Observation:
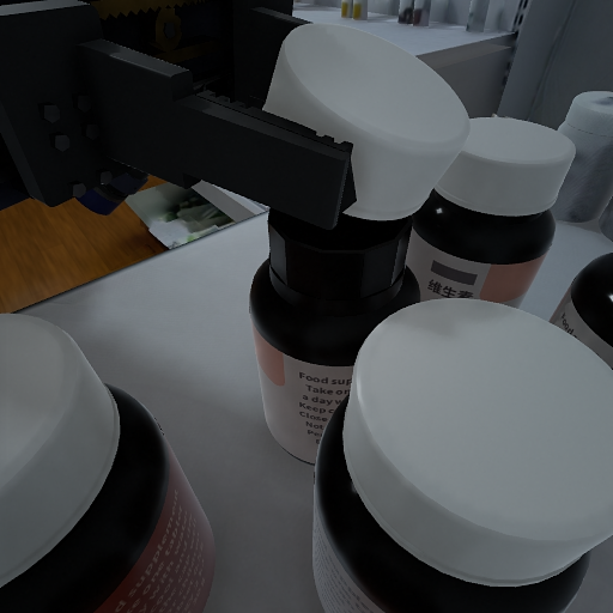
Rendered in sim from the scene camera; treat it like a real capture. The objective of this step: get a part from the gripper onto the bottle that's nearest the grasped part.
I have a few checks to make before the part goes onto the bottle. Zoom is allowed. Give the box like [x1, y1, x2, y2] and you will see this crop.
[220, 0, 490, 270]
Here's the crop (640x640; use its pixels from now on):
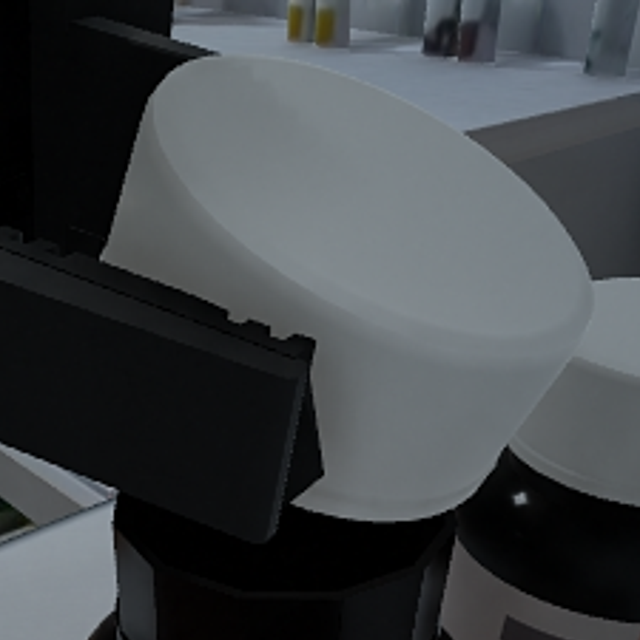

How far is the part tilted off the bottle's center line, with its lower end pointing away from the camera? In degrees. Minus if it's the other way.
11

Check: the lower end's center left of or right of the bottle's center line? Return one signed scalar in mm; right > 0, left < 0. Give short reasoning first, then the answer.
Lower end at (303, 358), bottle at (281, 500)
Gap along the axis ≈ 17.0 mm
Pushed straight on, it lands at (294, 496)
Its miss has a component of 12.5 px right
Scale that way ≈ 8.18 px/mm
Offset = 12.5 / 8.18 = 1.5 mm
Answer: 1.5

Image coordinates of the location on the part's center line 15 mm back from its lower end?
(366, 231)

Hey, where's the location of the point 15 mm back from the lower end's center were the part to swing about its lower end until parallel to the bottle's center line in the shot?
(313, 208)
